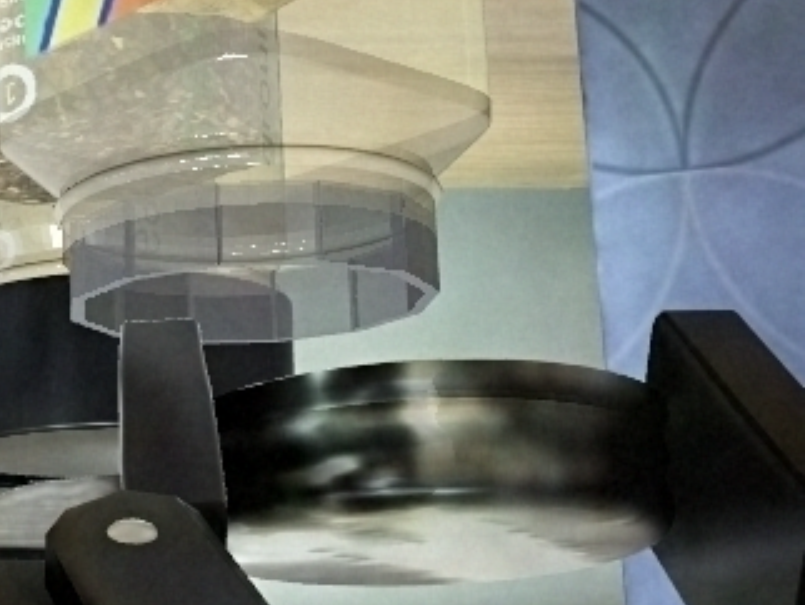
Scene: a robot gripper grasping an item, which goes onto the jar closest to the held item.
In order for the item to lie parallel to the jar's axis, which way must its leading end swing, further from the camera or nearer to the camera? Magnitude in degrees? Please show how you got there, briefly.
If it were straight, the item would be seen about 81° from end-on
It's seen about 76° from end-on
Its rear end leans 81 - 76 = 5° nearer to the camera, so its leading end points further from the camera
Answer: Nearer, 5 deg

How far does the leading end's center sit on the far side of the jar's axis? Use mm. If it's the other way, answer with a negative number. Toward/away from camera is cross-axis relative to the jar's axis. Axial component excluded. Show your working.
Leading end at (415, 424), jar at (249, 306)
Gap along the axis ≈ 15.7 mm
Pushed straight on, it lands at (405, 258)
Its miss has a component of 38.7 px nearer to the camera
Scale that way ≈ 2.32 px/mm
Offset = 38.7 / 2.32 = 16.7 mm
Answer: -16.7

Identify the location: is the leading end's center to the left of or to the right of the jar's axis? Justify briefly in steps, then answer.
Leading end at (415, 424), jar at (249, 306)
Gap along the axis ≈ 15.7 mm
Pushed straight on, it lands at (405, 258)
Its miss has a component of 158.1 px to the right
Scale that way ≈ 10.27 px/mm
Offset = 158.1 / 10.27 = 15.4 mm
Answer: Right
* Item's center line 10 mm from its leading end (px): (423, 531)
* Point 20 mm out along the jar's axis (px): (257, 498)
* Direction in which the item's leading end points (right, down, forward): [0.00, -0.96, 0.28]
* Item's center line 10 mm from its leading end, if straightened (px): (422, 533)
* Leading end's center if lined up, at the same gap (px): (255, 456)
